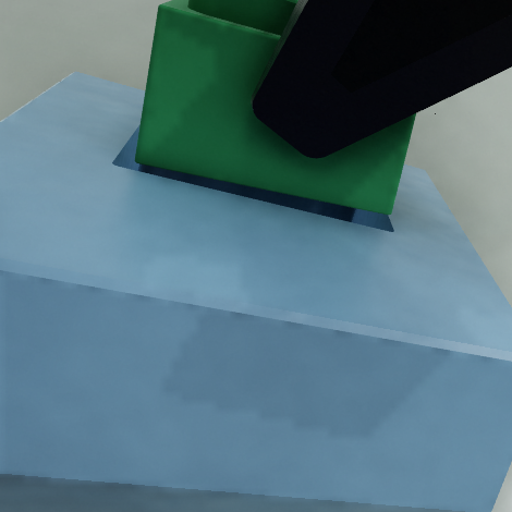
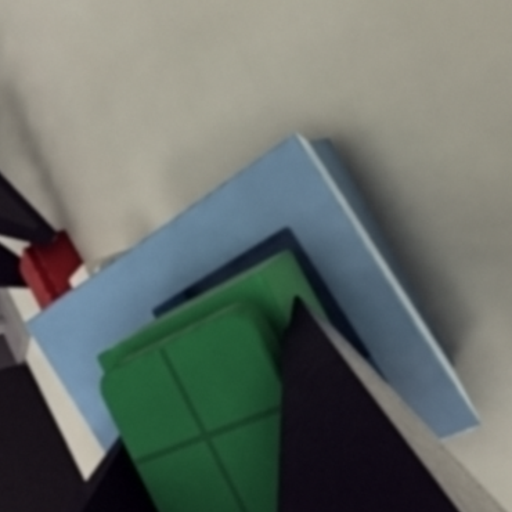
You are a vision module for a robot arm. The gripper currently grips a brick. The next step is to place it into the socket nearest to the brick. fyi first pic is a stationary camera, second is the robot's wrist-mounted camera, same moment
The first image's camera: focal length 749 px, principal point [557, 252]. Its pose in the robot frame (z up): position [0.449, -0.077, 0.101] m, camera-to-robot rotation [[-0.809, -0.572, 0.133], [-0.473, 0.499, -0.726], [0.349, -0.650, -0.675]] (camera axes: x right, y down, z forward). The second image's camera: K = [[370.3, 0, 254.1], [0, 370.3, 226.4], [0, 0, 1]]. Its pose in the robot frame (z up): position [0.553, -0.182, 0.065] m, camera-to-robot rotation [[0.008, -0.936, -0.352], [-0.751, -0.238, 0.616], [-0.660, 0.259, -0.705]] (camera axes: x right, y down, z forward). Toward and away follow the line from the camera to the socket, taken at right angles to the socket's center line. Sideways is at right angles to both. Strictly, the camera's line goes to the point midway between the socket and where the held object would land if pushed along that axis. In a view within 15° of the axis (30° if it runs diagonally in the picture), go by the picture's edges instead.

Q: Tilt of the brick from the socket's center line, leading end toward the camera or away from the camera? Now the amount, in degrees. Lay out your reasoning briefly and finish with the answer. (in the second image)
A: If it were straight, the brick would be seen about 31° from end-on
It's seen about 30° from end-on
Its rear end leans 31 - 30 = 1° toward the camera, so its leading end points away from the camera
Answer: 1 degree away

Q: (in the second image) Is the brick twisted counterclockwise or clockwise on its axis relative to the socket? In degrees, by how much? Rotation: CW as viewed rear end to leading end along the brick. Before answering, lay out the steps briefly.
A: Across its leading end, its midline runs from [219, 284] to [297, 432]
Matched to the socket, that would run from [216, 286] to [301, 430]
So it's rolled about 3° clockwise
Answer: 3 degrees clockwise

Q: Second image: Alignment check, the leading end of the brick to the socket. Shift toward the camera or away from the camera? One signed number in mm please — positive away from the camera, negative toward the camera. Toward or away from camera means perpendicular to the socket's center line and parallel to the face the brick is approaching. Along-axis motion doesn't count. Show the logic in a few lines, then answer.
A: The second image: leading end at [258, 357], socket at [261, 345]
The first image: leading end at [277, 159], socket at [265, 165]
Let g be the gap along the axis, d the offset away from the second image's camera, and s the offset to the right in the second image
s ≈ 0.5 mm
In the second image it looks 2.2 mm out along the axis: 0.49 g + 0.87 d - 0.01 s = 2.2
In the first image it looks 1.2 mm out along the axis: 0.97 g - 0.22 d + 0.15 s = 1.2
Solving: g = 1.5 mm, d = 1.7 mm
Answer: -1.7

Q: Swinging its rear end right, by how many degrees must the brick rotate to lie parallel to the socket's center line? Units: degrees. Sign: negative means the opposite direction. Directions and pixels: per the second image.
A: +3

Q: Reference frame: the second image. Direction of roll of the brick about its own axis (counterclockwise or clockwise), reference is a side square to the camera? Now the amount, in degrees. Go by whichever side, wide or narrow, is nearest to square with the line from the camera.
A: 29 degrees clockwise

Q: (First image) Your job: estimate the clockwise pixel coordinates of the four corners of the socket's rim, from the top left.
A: [152, 106], [368, 165], [395, 232], [110, 164]

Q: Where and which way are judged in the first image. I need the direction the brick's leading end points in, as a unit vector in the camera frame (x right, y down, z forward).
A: [-0.30, 0.91, 0.28]

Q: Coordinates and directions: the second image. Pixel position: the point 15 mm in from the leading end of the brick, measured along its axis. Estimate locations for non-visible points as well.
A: [230, 399]

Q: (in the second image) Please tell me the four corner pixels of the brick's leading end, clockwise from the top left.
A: [158, 316], [289, 248], [374, 405], [230, 455]

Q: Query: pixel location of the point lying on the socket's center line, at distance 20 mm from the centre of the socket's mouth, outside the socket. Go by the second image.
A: [229, 408]

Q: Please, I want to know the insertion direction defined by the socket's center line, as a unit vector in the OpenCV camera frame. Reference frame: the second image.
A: [0.25, -0.14, 0.96]

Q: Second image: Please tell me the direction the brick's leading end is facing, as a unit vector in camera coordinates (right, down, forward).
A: [0.29, -0.10, 0.95]

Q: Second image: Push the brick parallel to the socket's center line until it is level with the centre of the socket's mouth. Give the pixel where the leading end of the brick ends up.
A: [260, 353]

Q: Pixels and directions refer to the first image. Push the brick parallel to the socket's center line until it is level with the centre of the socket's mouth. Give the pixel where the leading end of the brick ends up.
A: [274, 169]

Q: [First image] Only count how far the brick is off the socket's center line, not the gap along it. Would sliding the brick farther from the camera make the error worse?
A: No

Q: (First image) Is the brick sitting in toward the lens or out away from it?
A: in
